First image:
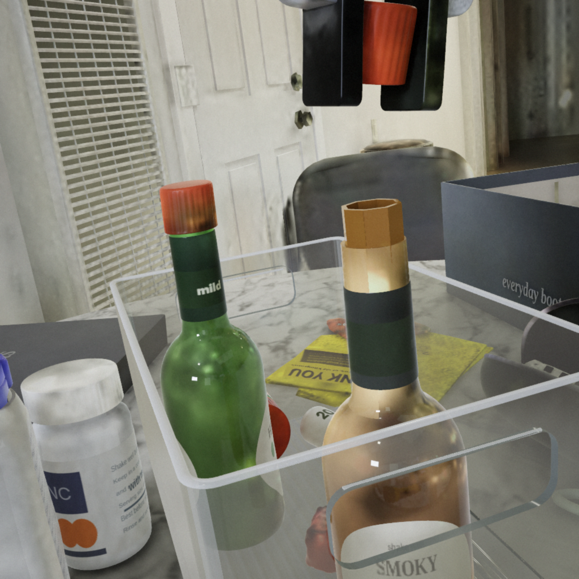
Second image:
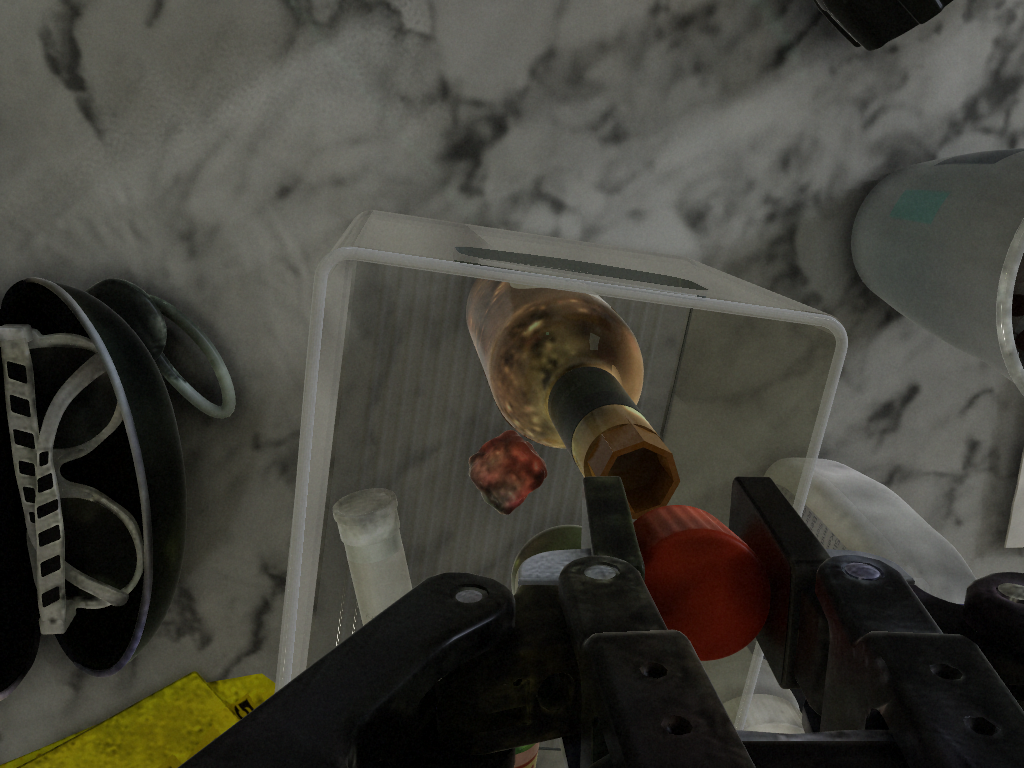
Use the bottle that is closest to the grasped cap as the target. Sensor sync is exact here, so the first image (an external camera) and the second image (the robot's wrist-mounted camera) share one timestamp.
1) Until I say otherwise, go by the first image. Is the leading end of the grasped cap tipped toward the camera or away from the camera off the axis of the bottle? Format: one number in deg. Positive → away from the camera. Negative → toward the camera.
+4.5

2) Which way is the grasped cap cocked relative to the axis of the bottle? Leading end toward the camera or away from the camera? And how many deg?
4.5° away

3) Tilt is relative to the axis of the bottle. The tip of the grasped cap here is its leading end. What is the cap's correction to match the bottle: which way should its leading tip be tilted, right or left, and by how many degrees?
Right, 10.7 degrees

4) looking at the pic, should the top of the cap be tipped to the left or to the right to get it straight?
left

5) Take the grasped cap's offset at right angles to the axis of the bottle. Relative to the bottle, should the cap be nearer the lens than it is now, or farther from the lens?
Nearer

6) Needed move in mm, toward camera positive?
2.2 mm

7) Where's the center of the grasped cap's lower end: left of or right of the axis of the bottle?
right

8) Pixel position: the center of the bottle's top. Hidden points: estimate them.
(371, 204)

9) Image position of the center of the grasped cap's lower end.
(365, 81)

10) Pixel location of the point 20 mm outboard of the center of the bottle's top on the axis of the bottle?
(365, 138)

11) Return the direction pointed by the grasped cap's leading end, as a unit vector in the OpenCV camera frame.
[-0.06, 0.93, 0.37]

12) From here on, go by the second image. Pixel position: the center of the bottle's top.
(639, 480)

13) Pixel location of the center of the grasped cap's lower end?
(677, 564)

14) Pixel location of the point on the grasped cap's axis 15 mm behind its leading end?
(695, 593)

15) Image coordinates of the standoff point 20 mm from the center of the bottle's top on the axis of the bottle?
(665, 520)

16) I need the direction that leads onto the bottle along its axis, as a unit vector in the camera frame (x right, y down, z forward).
[-0.12, -0.29, 0.95]

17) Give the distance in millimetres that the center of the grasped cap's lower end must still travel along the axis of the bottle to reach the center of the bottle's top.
36.2 mm

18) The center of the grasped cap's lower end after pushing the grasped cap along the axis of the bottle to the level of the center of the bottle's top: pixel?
(628, 485)

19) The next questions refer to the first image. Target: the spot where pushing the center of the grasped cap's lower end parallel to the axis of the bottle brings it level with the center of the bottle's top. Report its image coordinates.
(375, 202)

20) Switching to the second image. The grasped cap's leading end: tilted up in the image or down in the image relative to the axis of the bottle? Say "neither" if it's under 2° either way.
down

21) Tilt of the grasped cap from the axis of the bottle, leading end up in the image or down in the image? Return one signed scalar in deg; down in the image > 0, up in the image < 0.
+9.7
